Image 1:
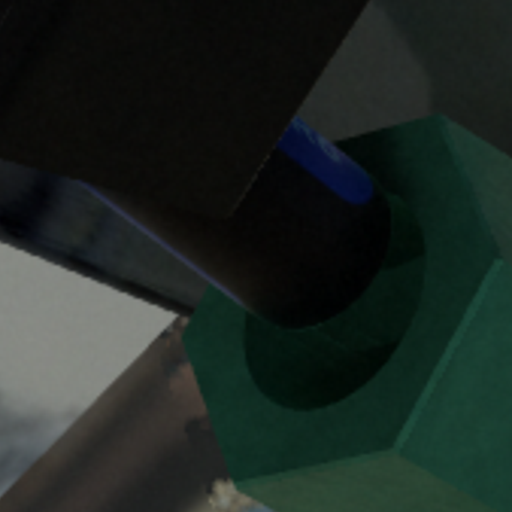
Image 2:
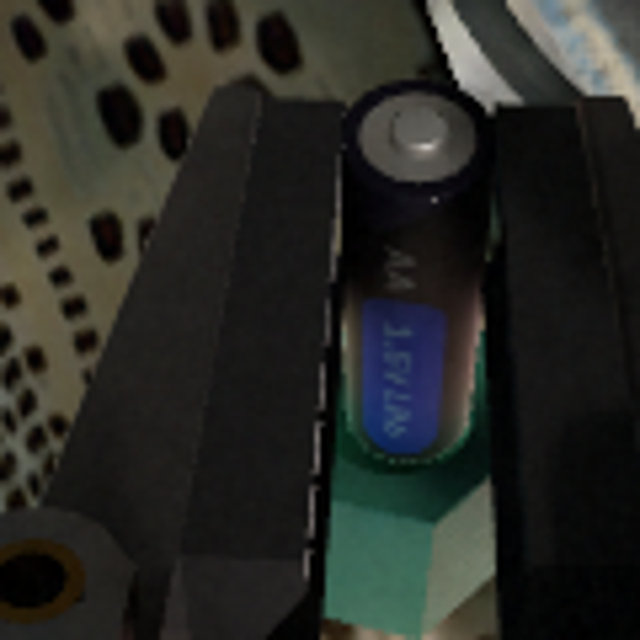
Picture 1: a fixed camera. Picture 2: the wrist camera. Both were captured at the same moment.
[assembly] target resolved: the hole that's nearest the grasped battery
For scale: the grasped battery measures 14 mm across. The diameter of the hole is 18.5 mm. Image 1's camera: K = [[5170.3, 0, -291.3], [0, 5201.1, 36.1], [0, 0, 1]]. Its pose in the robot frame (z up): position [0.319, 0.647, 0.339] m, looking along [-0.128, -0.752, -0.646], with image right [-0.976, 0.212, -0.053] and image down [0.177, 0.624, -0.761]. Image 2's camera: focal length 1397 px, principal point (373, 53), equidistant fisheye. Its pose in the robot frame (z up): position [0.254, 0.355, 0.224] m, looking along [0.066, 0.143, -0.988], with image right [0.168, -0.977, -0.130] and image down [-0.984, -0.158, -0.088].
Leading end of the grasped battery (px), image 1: (322, 252)
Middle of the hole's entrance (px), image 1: (333, 298)
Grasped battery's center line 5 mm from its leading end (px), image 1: (284, 223)
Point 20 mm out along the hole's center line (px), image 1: (158, 194)
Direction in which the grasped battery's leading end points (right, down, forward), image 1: [0.65, 0.48, 0.59]
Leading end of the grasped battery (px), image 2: (407, 412)
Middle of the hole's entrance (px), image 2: (394, 407)
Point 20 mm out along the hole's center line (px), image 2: (401, 300)
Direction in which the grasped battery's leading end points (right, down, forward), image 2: [0.00, 0.69, 0.72]
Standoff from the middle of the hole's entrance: 2.5 mm
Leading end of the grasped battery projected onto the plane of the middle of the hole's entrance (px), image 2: (406, 424)
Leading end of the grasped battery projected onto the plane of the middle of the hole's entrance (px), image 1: (344, 265)
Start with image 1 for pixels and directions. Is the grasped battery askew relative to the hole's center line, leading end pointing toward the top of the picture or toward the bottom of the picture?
Down
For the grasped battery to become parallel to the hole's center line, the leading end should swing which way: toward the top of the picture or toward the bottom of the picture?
Up
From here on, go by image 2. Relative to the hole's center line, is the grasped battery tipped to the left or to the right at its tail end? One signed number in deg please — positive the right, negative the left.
-1
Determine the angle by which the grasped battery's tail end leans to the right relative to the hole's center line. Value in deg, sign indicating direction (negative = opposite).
-1
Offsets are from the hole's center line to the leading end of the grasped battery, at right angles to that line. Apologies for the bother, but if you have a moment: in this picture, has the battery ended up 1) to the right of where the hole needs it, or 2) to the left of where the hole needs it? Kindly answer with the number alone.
1
